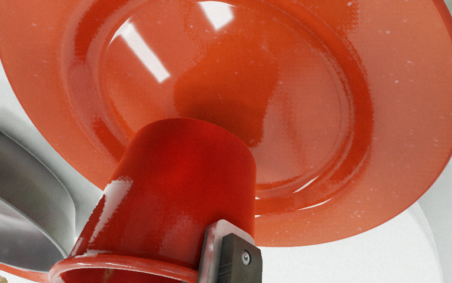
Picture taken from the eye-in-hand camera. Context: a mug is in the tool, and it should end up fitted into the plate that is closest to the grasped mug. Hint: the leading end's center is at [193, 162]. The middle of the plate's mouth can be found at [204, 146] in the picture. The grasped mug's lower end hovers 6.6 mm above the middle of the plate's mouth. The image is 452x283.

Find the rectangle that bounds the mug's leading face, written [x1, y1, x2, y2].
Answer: [131, 116, 255, 196]
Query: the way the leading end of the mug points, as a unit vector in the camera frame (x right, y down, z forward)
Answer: [0.13, -0.72, 0.68]
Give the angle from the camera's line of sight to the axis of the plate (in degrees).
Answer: 50
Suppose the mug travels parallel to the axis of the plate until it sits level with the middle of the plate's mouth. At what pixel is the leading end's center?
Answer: [196, 154]
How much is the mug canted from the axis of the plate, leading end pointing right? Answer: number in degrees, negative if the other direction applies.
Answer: -6
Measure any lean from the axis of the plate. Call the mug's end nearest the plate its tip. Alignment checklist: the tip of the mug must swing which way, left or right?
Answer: right
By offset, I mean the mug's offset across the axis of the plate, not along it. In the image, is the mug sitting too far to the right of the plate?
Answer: No
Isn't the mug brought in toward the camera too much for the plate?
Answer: No
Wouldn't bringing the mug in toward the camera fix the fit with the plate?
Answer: Yes
